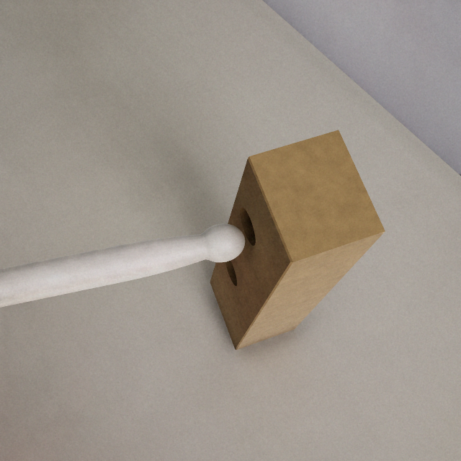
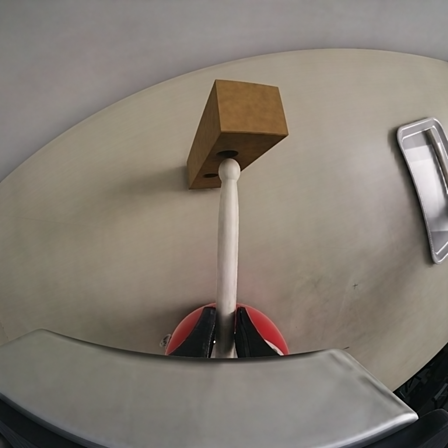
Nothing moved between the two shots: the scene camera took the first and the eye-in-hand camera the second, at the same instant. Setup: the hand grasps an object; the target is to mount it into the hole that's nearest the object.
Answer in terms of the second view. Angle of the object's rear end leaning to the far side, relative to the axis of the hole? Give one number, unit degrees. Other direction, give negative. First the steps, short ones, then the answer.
If it were straight, the object would be seen about 73° from end-on
It's seen about 72° from end-on
Its rear end leans 73 - 72 = 1° to the near side, so its leading end points to the far side
Answer: -1

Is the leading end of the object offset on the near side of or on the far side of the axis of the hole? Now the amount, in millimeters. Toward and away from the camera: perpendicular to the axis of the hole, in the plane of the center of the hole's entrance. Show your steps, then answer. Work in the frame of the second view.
The second view: leading end at (229, 158), hole at (226, 154)
The first view: leading end at (244, 238), hole at (247, 226)
Let g be the gap along the axis, d the offset away from the second view's camera, and s the offset to the right in the second view
s ≈ 1.5 mm
In the second view it looks 3.4 mm out along the axis: 0.95 g + 0.32 d = 3.4
In the first view it looks 4.2 mm across the axis (down is positive): 0.57 d + 0.82 s = 4.2
Solving: g = 1.8 mm, d = 5.2 mm
Answer: 5.2 mm to the far side

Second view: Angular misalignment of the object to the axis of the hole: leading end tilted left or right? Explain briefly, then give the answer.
Leading end at (229, 158)
50 mm back along its center line: (227, 229)
If it were straight, that would be at (237, 229)
The difference has a component of 9.2 px left
At about 1.47 px/mm, that's 9.2 / 1.47 = 6.3 mm
Its rear end leans asin(6.3 / 50) = 7° that way, so its leading end points right
Answer: right

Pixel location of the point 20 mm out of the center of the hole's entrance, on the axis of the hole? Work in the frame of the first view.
(199, 241)

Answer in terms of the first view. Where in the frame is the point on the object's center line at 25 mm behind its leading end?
(182, 250)

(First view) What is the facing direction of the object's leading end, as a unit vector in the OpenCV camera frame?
[0.97, -0.19, 0.15]

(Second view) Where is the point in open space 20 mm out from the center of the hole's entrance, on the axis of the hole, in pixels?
(230, 182)

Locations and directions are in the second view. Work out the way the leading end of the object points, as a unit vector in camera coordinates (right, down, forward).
[0.03, -1.00, 0.02]

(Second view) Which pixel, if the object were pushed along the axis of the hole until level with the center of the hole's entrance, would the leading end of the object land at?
(229, 156)

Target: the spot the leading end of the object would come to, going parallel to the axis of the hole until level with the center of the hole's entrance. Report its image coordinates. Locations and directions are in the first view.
(248, 237)
